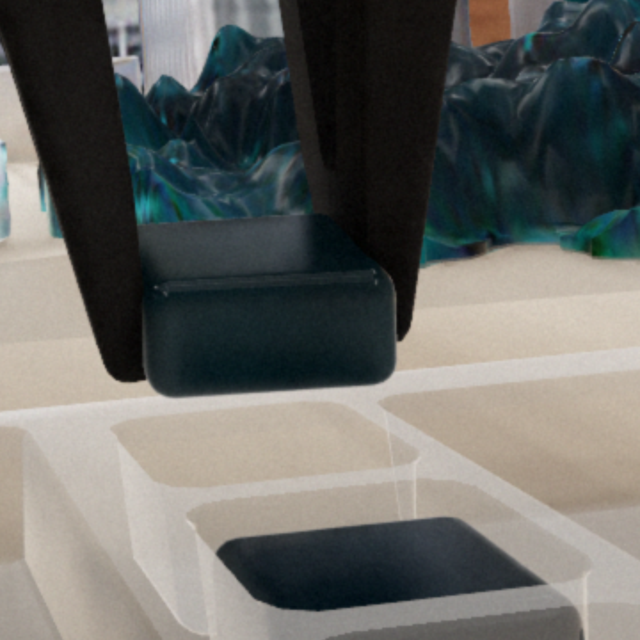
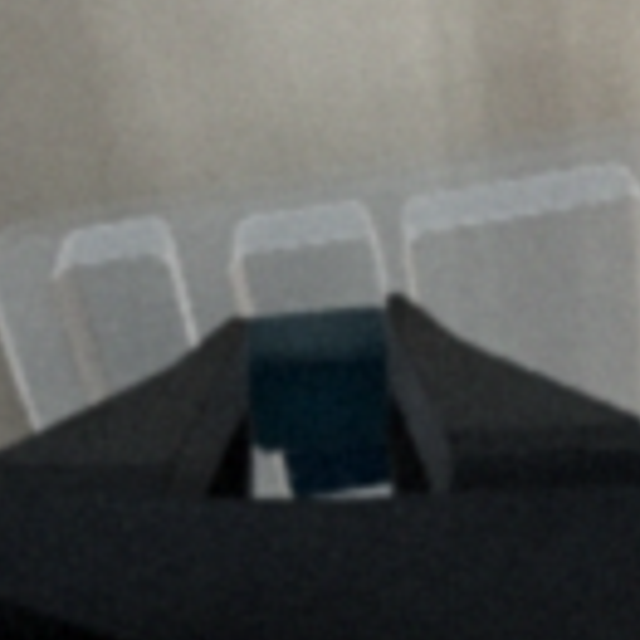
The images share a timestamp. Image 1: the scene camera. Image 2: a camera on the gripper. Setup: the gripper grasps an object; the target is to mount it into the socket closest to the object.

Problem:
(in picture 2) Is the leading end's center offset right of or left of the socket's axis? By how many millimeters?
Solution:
Left, 0.3 mm
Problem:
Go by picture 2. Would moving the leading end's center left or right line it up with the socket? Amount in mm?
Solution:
Right, 0.3 mm
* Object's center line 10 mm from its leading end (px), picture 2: [322, 406]
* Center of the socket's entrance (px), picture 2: [314, 311]
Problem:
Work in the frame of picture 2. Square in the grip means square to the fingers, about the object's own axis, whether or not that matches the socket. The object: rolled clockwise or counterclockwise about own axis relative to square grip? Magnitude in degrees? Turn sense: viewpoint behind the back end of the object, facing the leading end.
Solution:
Counterclockwise, 2°
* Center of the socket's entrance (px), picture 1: [256, 440]
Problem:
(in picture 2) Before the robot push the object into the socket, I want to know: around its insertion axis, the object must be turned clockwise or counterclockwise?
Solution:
Counterclockwise
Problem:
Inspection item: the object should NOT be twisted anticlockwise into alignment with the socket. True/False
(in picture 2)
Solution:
False
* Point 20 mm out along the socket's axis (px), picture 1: [239, 213]
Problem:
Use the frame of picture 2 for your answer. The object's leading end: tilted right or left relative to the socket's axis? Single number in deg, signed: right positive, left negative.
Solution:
-1
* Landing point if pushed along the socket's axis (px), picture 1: [258, 447]
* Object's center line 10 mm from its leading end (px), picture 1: [247, 243]
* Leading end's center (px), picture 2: [316, 355]
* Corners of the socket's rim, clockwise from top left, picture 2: [225, 258], [378, 232], [400, 361], [255, 385]
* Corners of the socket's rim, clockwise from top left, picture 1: [106, 422], [332, 398], [431, 461], [165, 490]
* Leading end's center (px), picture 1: [251, 355]
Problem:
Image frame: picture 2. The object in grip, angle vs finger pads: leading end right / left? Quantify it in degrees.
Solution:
Left, 4°
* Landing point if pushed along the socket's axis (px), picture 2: [313, 324]
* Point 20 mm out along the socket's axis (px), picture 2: [322, 393]
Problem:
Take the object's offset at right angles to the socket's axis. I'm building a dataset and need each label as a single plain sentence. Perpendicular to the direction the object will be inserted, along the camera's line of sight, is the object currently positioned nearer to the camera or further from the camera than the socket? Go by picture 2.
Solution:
It is positioned further from the camera.
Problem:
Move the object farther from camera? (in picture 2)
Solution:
No
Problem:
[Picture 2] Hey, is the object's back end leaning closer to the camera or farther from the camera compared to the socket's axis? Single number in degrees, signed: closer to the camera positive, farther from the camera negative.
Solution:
-9
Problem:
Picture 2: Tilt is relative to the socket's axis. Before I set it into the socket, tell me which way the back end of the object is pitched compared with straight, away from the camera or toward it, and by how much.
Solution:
Away from the camera by 9°
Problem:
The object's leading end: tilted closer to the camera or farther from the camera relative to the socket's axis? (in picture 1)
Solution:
Farther
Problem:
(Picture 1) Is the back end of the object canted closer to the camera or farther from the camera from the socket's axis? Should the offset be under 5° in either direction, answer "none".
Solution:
Closer
